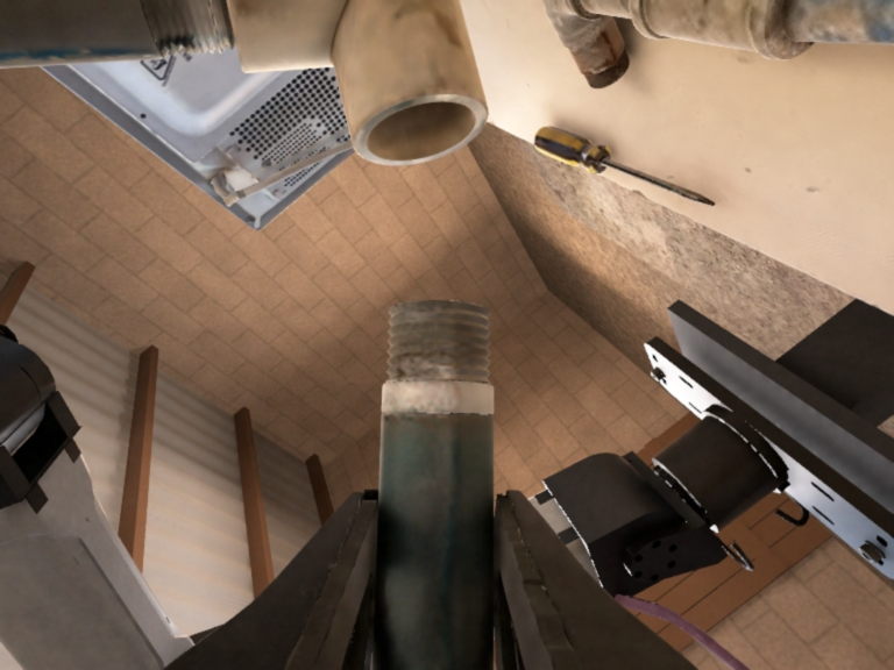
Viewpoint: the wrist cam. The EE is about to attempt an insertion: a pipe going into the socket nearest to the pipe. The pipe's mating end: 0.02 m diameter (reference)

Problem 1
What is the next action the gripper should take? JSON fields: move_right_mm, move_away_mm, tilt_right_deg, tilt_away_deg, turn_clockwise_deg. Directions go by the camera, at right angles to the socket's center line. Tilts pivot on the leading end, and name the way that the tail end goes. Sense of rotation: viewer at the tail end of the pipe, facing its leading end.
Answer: {"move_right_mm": 5.0, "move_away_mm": -2.5, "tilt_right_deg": 15, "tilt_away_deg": 6, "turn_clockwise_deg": 0}
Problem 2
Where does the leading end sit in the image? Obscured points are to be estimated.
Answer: [439, 311]
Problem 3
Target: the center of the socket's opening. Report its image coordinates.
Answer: [421, 134]
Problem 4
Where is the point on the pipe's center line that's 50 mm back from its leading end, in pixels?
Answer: [434, 582]
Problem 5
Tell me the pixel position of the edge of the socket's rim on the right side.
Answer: [474, 120]
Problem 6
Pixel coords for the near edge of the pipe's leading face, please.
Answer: [436, 299]
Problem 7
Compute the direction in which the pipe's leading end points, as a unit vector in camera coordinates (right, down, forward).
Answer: [0.02, -0.99, 0.17]
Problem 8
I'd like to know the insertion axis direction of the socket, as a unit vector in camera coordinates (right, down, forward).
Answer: [-0.24, -0.97, 0.08]
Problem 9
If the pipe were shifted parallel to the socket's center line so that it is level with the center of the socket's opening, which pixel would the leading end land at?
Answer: [398, 145]
